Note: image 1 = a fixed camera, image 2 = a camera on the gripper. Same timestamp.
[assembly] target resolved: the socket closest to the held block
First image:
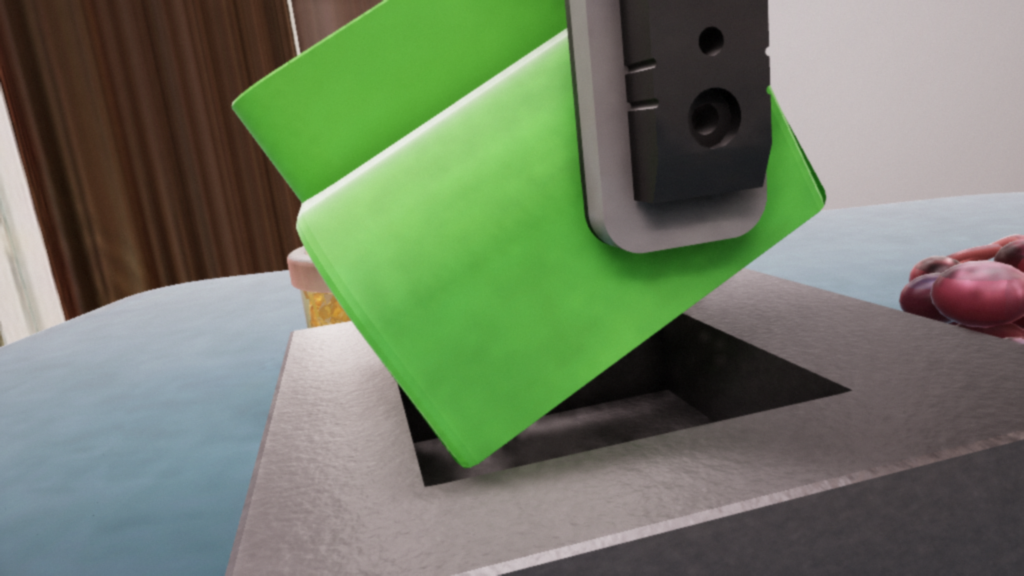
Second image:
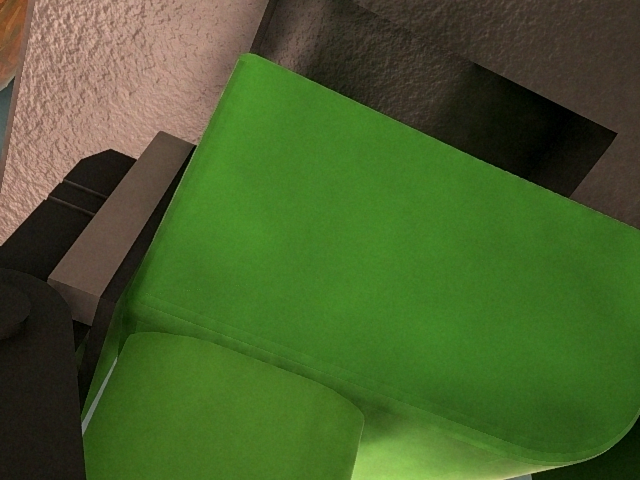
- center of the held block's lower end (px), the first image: [574, 289]
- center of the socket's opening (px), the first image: [578, 368]
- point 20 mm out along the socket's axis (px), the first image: [567, 262]
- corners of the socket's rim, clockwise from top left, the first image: [389, 353], [661, 303], [853, 390], [424, 487]
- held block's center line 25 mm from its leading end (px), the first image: [500, 170]
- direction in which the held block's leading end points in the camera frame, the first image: [0.52, 0.79, 0.31]
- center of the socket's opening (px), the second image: [371, 201]
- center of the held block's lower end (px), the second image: [373, 243]
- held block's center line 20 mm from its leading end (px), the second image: [346, 346]
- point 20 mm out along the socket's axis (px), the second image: [365, 259]
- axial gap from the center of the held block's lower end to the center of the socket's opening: 15 mm
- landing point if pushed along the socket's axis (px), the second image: [376, 200]
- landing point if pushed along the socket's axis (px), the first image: [582, 369]
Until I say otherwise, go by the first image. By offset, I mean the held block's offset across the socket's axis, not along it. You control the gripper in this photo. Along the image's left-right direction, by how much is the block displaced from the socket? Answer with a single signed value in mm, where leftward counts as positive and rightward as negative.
-1 mm
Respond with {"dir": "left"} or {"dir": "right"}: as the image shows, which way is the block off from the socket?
{"dir": "right"}
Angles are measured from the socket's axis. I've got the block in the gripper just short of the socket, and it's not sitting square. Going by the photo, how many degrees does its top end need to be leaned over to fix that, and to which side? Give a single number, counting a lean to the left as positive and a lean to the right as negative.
-24°
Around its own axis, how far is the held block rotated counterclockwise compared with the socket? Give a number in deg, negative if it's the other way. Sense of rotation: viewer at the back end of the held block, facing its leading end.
1
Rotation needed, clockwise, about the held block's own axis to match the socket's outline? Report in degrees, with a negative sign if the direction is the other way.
1
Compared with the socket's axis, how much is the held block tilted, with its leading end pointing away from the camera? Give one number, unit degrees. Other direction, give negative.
10
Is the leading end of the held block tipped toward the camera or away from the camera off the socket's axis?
away
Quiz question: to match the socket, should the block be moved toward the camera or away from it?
Away from it
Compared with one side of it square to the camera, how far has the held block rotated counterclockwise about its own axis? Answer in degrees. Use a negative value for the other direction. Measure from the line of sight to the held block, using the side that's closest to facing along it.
11
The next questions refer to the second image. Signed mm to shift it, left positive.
1 mm
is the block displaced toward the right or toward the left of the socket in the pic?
toward the right
